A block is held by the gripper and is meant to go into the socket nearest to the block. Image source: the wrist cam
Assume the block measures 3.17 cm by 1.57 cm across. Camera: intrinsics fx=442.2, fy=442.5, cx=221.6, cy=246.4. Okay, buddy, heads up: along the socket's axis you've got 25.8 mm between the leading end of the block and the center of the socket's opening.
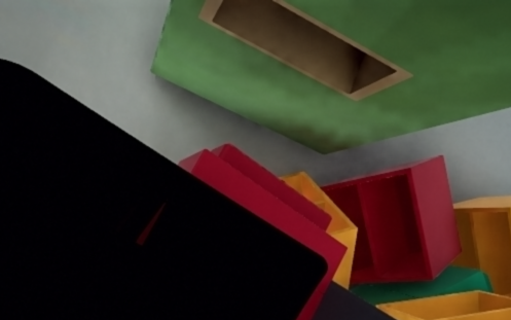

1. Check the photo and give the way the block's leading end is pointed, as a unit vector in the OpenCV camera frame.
[0.48, -0.87, 0.13]

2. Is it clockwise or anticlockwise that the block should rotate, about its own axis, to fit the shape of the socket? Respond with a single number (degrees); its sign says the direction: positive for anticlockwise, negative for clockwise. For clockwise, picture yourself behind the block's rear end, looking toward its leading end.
5

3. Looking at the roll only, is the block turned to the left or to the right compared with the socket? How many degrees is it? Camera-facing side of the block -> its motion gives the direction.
right, 5 degrees

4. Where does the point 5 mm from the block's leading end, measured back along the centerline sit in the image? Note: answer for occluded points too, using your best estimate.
(260, 205)

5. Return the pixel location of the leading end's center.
(273, 182)

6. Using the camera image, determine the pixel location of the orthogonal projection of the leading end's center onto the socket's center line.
(251, 174)

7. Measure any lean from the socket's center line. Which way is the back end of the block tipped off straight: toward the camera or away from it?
The back end is tipped toward the camera.

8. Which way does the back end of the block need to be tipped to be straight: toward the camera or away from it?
The back end needs to be tipped away from the camera.

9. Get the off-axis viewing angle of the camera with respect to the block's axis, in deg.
72 degrees

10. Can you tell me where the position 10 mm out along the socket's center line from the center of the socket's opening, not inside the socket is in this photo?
(281, 95)

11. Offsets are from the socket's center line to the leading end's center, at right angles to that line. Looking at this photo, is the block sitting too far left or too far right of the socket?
It's sitting too far right.

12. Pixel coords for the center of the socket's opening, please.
(300, 45)

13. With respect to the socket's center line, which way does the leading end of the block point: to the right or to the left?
right

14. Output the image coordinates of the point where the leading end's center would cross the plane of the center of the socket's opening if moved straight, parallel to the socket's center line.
(322, 54)

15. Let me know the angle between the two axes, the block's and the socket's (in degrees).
11 degrees
